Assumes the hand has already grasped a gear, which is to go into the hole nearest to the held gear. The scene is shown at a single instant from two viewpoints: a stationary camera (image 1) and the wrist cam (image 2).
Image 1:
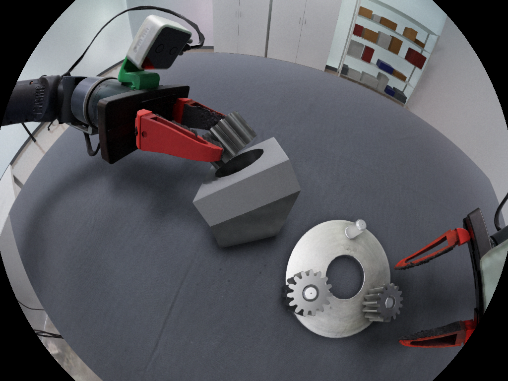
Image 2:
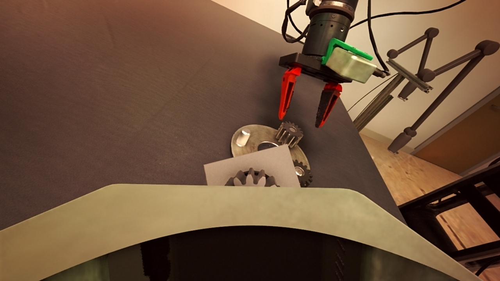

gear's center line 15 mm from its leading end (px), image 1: (224, 137)
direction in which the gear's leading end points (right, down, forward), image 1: [0.64, 0.71, 0.30]
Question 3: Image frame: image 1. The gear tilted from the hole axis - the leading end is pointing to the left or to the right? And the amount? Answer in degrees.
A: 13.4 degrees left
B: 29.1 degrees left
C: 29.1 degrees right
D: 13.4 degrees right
D
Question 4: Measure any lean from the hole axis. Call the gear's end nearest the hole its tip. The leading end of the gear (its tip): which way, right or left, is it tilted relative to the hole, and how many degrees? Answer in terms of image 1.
Right, 13.4°
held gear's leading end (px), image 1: (236, 151)
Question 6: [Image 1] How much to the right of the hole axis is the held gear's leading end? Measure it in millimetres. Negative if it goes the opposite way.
2
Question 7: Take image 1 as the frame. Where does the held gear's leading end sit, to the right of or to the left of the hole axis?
right
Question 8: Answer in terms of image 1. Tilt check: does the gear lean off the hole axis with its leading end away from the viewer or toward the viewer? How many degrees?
7.5 degrees toward
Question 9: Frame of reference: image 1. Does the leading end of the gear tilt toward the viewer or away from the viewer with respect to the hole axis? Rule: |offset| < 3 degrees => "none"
toward
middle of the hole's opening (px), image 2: (252, 199)
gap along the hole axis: 9 mm
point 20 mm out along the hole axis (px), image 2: (251, 201)
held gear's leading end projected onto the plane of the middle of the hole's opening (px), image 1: (241, 161)
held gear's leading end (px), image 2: (252, 196)
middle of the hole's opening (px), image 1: (238, 162)
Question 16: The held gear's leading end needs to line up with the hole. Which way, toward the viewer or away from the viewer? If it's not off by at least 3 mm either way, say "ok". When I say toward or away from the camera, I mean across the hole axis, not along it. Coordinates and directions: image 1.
ok
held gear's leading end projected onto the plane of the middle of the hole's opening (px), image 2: (252, 196)
